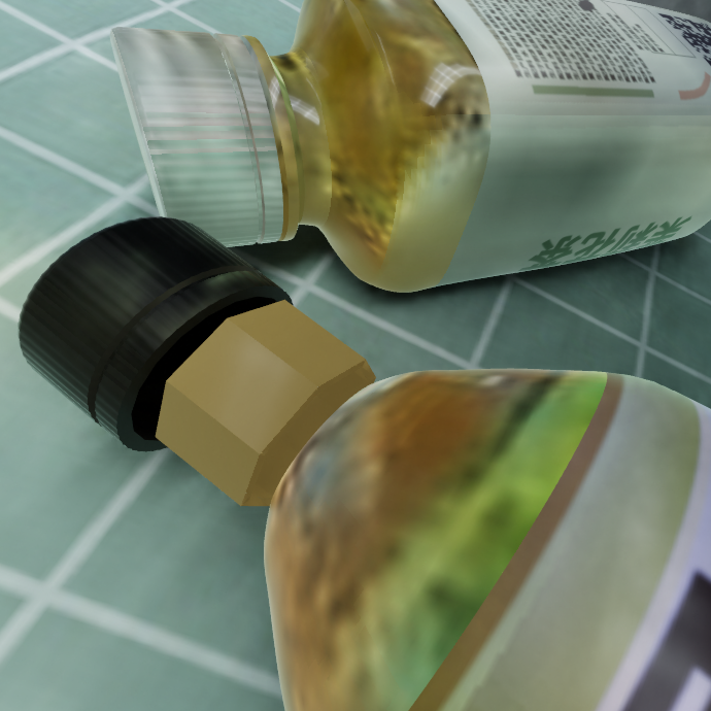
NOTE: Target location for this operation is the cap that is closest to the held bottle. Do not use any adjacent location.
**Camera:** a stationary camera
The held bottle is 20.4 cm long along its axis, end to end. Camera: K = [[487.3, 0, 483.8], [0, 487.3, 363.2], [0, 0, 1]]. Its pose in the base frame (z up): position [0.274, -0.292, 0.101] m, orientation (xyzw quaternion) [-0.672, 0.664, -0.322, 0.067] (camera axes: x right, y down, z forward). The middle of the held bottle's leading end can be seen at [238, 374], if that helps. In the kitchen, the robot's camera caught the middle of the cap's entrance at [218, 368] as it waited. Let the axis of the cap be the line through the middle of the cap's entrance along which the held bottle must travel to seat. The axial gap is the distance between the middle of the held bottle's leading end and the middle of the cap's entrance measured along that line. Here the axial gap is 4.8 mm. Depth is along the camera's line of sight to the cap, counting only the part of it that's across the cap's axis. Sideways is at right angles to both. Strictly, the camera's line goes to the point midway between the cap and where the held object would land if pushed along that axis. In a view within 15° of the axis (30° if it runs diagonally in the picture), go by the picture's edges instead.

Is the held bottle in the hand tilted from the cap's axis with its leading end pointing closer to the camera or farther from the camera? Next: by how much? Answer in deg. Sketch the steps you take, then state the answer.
If it were straight, the held bottle would be seen about 67° from end-on
It's seen about 63° from end-on
Its tail end leans 67 - 63 = 4° closer to the camera, so its leading end points farther from the camera
=> farther, 4°

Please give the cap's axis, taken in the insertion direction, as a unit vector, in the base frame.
[0.61, 0.79, -0.01]

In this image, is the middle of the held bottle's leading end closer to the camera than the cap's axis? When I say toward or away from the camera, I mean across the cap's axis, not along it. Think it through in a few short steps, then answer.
Leading end at [238, 374], cap at [218, 368]
Gap along the axis ≈ 4.8 mm
Pushed straight in, it lands at [212, 354]
Its miss has a component of 14.6 px closer to the camera
Scale that way ≈ 3.21 px/mm
Offset = 14.6 / 3.21 = 4.5 mm
=> yes

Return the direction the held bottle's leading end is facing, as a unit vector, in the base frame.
[0.62, 0.78, -0.07]
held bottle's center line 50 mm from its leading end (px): [525, 595]
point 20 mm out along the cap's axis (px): [321, 449]
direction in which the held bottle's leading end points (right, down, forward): [-0.81, -0.58, 0.11]
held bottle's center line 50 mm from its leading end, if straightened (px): [519, 594]
